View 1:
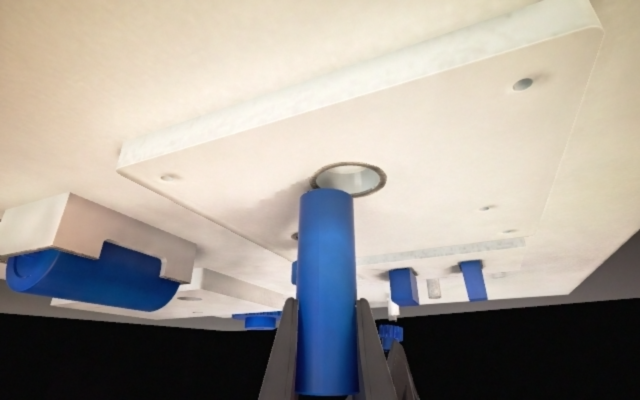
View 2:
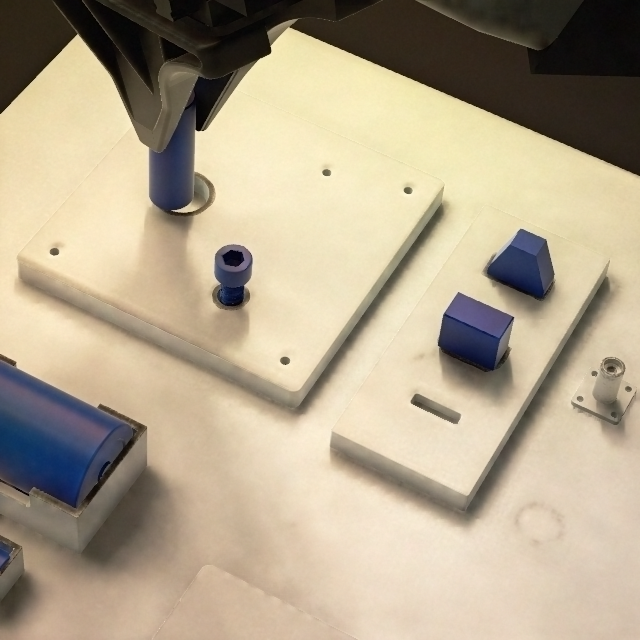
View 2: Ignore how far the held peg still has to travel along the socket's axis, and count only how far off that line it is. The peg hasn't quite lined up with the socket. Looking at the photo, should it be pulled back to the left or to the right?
It should be pulled back to the right.
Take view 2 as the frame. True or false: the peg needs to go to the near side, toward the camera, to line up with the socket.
False
